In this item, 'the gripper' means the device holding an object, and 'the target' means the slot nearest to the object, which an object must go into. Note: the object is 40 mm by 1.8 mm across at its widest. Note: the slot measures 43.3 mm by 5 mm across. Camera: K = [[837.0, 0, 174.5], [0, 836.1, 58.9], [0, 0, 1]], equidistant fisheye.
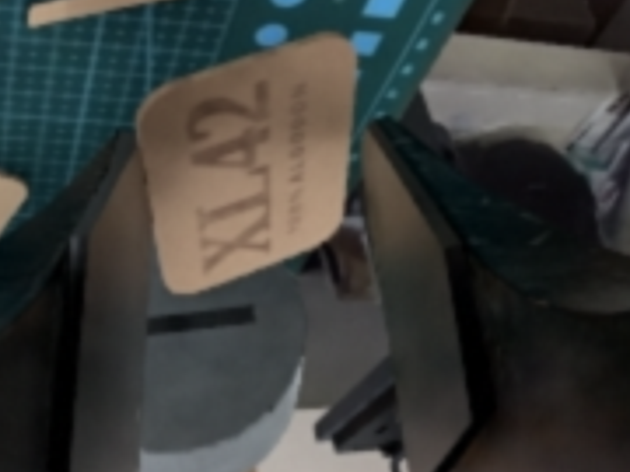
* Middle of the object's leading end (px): x=255, y=266
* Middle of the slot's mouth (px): x=170, y=323
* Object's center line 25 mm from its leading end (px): x=253, y=193
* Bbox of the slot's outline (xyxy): [84, 304, 257, 341]
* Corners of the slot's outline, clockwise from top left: x=84, y=323, x=254, y=304, x=257, y=322, x=84, y=341
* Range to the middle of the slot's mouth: 21.2 cm
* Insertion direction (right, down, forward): [0.08, 0.66, 0.75]
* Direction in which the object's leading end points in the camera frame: [0.09, 0.74, 0.66]
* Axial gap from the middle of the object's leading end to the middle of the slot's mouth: 35 mm
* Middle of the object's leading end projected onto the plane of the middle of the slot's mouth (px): x=254, y=330

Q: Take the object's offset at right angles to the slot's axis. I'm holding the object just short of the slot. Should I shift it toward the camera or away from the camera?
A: I should shift it away from the camera.

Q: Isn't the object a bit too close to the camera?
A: Yes

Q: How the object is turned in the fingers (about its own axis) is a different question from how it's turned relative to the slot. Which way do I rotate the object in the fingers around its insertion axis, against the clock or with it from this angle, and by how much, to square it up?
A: With the clock, 22°

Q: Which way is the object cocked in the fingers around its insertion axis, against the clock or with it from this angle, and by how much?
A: Against the clock, 22°

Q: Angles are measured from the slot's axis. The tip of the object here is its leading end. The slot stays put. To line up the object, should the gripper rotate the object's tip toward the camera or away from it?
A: Rotate the tip 7° away from the camera.

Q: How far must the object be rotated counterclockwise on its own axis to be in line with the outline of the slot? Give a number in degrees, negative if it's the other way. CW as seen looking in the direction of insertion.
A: -16

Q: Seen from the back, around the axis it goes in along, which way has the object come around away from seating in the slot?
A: Counterclockwise
